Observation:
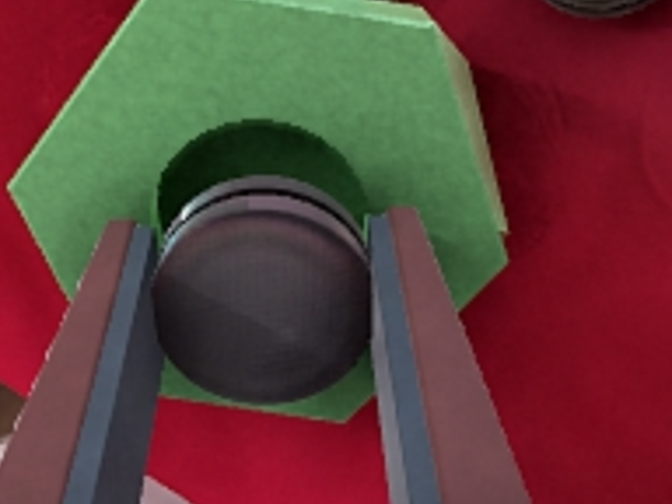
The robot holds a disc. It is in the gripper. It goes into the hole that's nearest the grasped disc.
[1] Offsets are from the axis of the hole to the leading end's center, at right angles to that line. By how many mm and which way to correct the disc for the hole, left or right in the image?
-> 1.7 mm left

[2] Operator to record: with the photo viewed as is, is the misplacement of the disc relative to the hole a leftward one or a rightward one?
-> Rightward

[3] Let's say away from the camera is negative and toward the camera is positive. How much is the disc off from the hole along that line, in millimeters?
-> -4.9 mm

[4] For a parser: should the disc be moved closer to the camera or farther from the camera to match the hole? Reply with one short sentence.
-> It should be moved closer to the camera.

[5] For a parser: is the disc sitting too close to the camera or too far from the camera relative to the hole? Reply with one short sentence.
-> It is too far from the camera.
